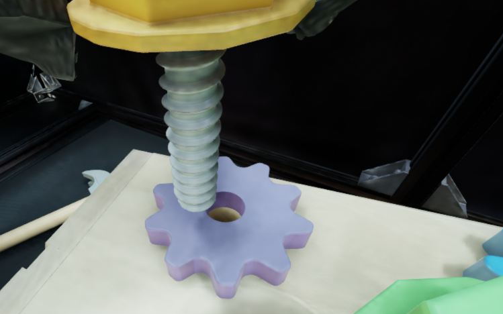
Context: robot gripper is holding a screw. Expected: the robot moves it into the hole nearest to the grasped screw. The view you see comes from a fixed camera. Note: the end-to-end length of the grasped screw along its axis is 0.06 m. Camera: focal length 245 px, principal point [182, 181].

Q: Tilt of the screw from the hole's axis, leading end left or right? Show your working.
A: Leading end at [196, 197]
30 mm back along its center line: [194, 107]
If it were straight, that would be at [189, 100]
The difference has a component of 5.6 px right
At about 4.92 px/mm, that's 5.6 / 4.92 = 1.1 mm
Its top leans asin(1.1 / 30) = 2° that way, so its leading end points left
Final answer: Left

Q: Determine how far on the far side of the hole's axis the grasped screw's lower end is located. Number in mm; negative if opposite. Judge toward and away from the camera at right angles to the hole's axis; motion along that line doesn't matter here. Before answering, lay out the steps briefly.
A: Leading end at [196, 197], hole at [224, 205]
Gap along the axis ≈ 10.6 mm
Pushed straight in, it lands at [198, 220]
Its miss has a component of 14.5 px to the near side
Scale that way ≈ 2.39 px/mm
Offset = 14.5 / 2.39 = 6.1 mm
Final answer: -6.1

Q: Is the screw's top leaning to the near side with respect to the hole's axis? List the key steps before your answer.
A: If it were straight, the screw would be seen about 42° from end-on
It's seen about 37° from end-on
Its top leans 42 - 37 = 5° to the near side, so its leading end points to the far side
Final answer: Yes

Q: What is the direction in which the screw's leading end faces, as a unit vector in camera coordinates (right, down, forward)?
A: [0.06, 0.65, 0.76]

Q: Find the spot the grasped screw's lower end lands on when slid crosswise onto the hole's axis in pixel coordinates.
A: [225, 182]

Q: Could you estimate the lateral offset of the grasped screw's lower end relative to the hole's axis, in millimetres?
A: 10.5 mm
